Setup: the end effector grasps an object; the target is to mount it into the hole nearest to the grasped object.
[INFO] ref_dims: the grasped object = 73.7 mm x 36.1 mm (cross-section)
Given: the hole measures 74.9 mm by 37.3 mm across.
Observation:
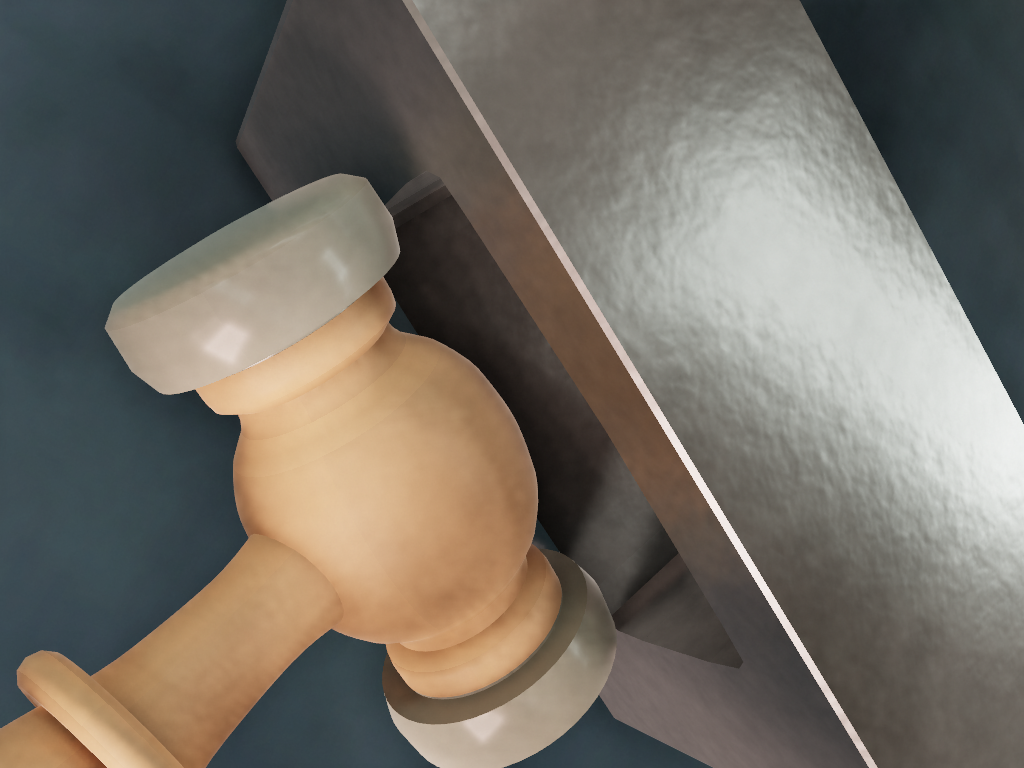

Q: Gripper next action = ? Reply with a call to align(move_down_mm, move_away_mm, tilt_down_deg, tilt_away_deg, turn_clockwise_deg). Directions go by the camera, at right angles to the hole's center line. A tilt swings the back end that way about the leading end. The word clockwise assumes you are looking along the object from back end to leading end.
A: align(9.5, -2.9, -8, 12, -14)
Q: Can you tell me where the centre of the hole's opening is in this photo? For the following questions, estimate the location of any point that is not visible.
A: [537, 437]
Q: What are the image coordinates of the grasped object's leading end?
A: [474, 399]
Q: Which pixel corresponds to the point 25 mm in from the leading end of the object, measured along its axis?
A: [352, 520]
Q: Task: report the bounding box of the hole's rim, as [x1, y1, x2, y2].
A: [352, 155, 759, 678]
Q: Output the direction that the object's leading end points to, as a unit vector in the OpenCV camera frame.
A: [0.58, -0.58, 0.57]
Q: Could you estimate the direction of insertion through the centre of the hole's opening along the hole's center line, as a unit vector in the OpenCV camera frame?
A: [0.74, -0.55, 0.39]
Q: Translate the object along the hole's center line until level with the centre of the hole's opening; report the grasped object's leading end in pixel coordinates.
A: [490, 387]
